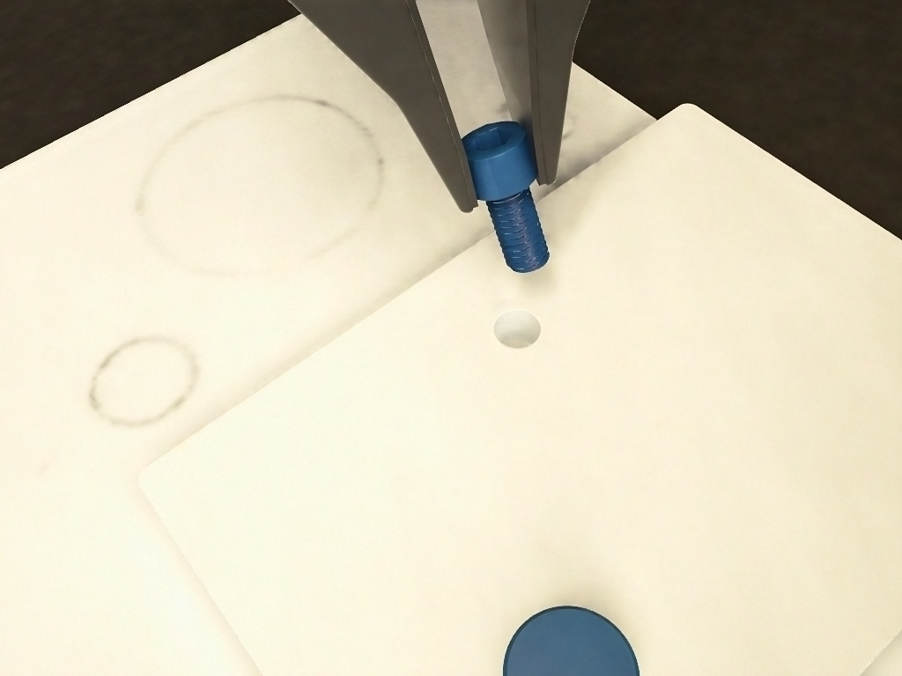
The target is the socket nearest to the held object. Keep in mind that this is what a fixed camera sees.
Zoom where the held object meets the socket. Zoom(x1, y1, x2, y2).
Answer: zoom(380, 90, 680, 390)
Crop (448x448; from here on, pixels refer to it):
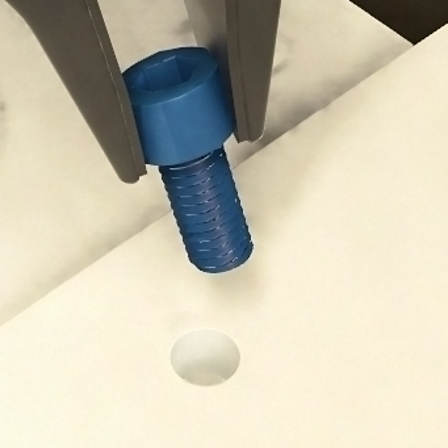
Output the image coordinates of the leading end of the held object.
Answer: [221, 253]
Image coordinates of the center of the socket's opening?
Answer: [205, 356]
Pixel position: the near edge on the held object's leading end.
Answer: [218, 274]
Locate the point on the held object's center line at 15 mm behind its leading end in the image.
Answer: [188, 151]
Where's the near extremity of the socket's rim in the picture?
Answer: [204, 385]
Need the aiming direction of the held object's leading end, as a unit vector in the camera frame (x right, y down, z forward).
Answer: [0.31, 0.74, 0.60]
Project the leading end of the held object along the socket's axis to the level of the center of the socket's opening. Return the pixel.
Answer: [218, 337]
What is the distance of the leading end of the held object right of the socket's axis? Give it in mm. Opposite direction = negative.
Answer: 2
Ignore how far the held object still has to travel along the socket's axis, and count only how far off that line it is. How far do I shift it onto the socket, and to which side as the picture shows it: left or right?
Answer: 2 mm to the left
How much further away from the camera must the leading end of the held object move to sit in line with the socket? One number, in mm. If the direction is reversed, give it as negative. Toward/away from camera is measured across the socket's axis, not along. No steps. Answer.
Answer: -3
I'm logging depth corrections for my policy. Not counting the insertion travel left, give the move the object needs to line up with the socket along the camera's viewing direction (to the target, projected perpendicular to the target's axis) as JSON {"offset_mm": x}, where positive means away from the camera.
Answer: {"offset_mm": -3}
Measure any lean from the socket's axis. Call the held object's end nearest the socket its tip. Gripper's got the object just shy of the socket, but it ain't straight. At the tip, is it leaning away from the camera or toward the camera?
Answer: Toward
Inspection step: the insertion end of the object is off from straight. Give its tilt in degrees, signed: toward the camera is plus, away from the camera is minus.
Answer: 16°
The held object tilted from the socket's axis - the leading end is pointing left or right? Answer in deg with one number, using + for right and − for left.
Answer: 16
